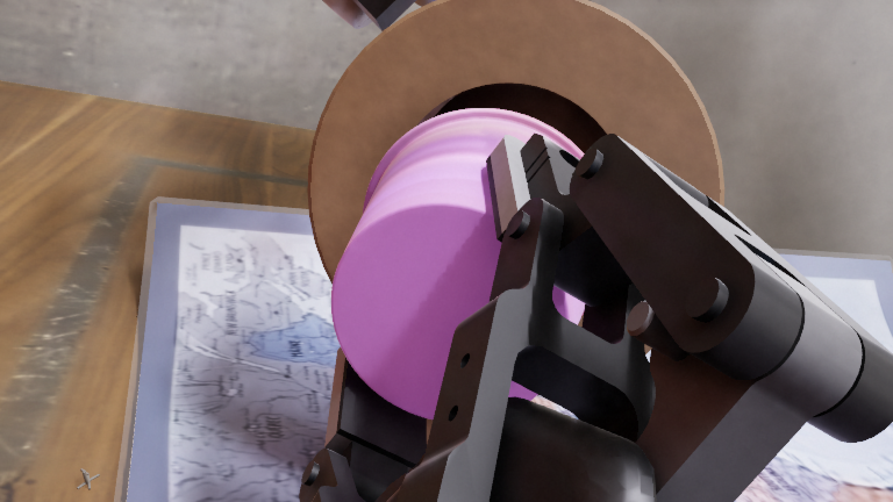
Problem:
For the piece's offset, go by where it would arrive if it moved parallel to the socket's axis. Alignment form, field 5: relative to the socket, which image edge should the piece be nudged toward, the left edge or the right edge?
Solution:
Right edge

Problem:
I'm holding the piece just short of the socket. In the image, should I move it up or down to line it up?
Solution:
up

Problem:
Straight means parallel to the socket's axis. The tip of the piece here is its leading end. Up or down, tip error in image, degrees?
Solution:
Up 6°

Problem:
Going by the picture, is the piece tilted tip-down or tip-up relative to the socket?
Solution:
tip-up

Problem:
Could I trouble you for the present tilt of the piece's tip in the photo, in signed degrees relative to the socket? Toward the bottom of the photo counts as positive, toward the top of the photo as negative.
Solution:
-6°
